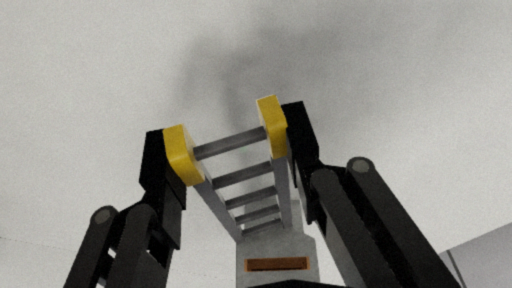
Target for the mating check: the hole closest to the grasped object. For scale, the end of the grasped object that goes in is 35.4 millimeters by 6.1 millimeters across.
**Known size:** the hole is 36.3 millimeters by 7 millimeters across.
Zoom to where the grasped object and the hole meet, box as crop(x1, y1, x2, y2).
crop(180, 78, 390, 288)
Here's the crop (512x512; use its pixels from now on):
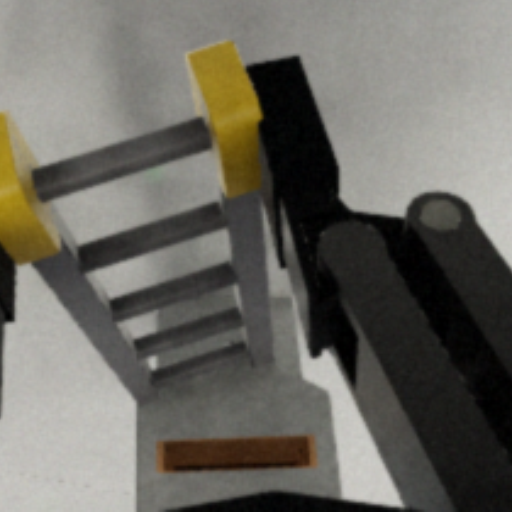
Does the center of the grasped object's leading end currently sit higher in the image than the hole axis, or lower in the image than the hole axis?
Higher
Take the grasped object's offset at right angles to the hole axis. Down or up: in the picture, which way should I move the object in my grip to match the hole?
down
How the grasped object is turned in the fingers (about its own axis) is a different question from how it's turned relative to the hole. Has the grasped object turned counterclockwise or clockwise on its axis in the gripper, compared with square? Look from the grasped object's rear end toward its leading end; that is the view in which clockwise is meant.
Counterclockwise
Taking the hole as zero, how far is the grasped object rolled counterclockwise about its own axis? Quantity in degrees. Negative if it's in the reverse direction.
+15
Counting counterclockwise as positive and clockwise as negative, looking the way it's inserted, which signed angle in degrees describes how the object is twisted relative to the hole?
15°
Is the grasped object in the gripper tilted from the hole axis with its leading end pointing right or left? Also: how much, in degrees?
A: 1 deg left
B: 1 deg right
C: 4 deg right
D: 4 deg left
C
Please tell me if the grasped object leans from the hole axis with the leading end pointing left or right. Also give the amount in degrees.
Right, 4 deg
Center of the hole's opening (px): (236, 453)
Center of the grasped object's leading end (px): (207, 379)
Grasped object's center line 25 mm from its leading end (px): (196, 351)
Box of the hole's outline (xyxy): [163, 436, 310, 471]
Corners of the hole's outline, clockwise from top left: (163, 441), (307, 436), (310, 466), (163, 471)
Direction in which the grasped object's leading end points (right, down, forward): [0.12, 0.51, 0.85]
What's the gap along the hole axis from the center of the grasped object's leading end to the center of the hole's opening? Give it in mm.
Unclear when looking along the axis: probably 0 to 14 mm. A side view would help.
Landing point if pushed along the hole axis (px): (207, 383)
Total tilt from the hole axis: 4 deg
